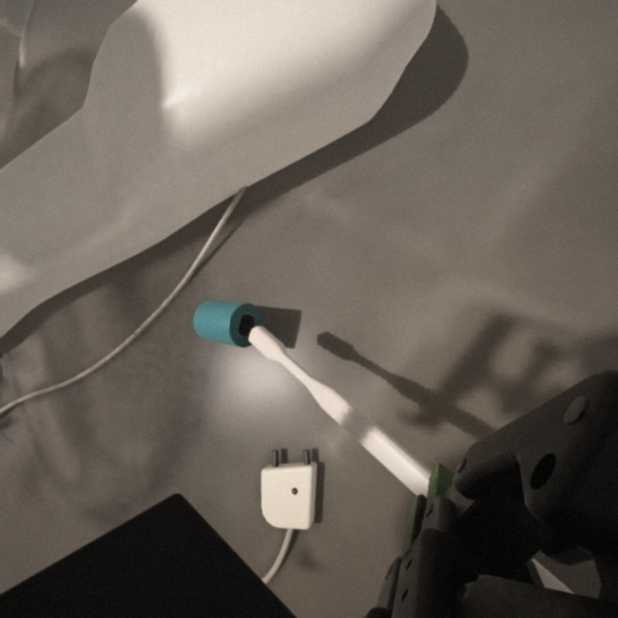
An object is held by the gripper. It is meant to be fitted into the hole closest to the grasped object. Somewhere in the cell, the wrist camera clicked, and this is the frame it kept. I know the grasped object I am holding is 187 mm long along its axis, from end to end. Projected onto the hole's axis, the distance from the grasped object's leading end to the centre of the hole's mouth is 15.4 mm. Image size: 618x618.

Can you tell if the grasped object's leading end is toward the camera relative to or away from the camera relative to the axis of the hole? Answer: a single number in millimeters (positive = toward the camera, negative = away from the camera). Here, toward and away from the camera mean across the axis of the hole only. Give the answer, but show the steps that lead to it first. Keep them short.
Leading end at (253, 331), hole at (246, 325)
Gap along the axis ≈ 15.4 mm
Pushed straight in, it lands at (237, 328)
Its miss has a component of 8.6 px toward the camera
Scale that way ≈ 1.12 px/mm
Offset = 8.6 / 1.12 = 7.7 mm
Answer: +7.7
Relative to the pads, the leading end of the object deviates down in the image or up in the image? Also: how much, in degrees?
Up, 1°
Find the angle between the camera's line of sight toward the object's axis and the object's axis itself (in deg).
49°
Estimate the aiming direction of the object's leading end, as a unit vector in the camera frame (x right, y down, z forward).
[-0.66, -0.46, 0.59]
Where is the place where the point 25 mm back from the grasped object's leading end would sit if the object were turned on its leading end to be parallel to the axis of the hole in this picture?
(281, 335)
